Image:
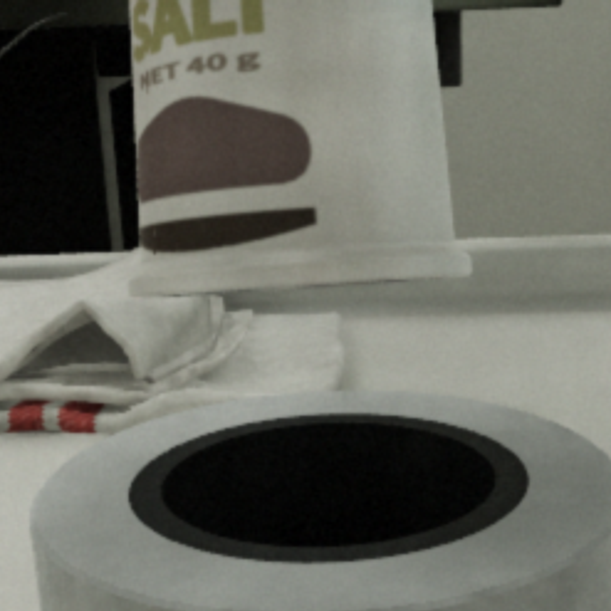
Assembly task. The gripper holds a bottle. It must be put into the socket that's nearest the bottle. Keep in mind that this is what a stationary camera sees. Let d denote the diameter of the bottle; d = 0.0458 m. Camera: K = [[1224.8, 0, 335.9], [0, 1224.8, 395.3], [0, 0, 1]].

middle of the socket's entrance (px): (328, 476)
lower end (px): (300, 287)
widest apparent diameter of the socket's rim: 335 px
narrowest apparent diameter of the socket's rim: 124 px
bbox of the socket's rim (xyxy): [161, 422, 495, 547]
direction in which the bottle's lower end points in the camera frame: [0.07, 0.99, 0.08]
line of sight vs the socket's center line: 68.5°
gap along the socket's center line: 28.3 mm
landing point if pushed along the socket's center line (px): (310, 483)
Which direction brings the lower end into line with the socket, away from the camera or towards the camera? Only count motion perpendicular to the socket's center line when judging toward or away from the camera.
away
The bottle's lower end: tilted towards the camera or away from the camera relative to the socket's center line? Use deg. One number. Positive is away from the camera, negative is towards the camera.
-13.2
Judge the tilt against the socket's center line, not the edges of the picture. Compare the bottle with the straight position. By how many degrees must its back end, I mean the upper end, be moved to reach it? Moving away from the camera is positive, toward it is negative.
-13.2°
